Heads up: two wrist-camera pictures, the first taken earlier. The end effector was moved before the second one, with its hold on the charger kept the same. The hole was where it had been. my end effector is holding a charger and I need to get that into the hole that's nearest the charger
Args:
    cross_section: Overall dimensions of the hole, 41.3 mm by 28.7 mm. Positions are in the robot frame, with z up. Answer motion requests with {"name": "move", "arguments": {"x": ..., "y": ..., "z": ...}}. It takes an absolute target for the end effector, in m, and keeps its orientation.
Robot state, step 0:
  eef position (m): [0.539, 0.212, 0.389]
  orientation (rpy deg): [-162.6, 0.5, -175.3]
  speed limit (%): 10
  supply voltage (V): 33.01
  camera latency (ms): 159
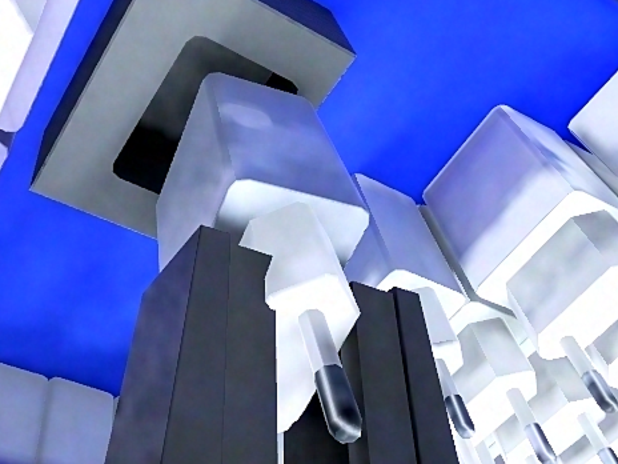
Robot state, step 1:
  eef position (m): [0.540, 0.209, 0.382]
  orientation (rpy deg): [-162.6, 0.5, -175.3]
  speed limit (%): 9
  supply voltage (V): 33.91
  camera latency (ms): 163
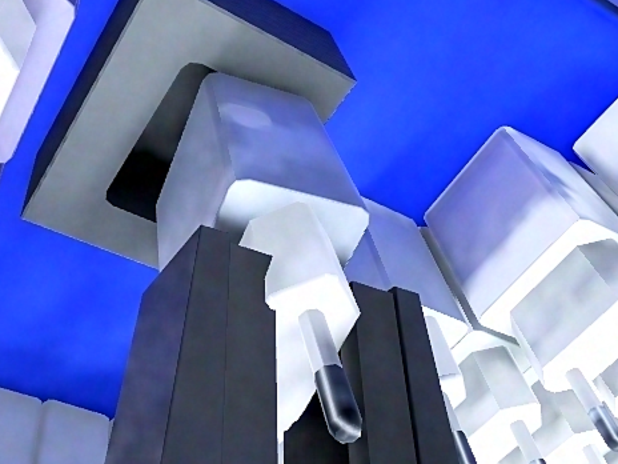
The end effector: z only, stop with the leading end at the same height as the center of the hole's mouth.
{"name": "move", "arguments": {"x": 0.540, "y": 0.209, "z": 0.379}}
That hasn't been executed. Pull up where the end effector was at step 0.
[0.539, 0.212, 0.389]
